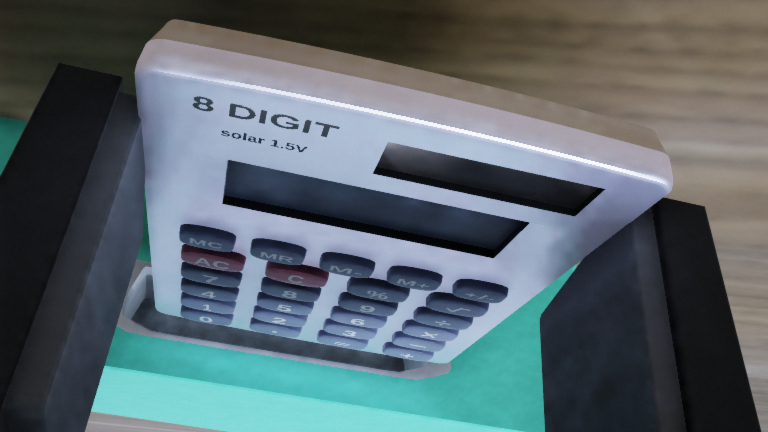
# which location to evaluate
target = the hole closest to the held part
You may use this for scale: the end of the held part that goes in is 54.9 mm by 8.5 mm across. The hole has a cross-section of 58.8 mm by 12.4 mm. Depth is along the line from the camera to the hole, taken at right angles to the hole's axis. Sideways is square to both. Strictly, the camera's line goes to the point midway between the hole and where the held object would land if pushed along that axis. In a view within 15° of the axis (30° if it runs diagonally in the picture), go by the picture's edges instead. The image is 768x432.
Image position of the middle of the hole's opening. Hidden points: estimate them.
(282, 321)

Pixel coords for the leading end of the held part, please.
(306, 325)

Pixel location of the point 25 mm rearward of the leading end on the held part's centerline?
(326, 285)

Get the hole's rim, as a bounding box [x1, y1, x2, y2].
[122, 267, 428, 370]

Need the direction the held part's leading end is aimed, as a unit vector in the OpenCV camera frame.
[-0.22, 0.37, 0.90]

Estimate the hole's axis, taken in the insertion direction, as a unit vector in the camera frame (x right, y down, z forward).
[-0.24, 0.41, 0.88]

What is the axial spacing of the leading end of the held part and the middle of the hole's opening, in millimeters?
4

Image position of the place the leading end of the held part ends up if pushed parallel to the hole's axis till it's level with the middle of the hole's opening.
(302, 332)

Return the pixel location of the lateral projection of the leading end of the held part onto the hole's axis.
(285, 314)

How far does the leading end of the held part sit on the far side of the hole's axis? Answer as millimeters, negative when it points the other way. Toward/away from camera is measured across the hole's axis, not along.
0

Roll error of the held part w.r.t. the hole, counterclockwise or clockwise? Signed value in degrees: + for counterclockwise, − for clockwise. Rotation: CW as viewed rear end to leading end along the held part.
-1

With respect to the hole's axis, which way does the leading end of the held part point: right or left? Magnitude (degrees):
0 degrees

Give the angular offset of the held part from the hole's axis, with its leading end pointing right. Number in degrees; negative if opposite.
0

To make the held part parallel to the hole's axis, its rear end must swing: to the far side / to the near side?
far side

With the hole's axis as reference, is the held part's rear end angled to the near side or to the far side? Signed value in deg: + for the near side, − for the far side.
+3
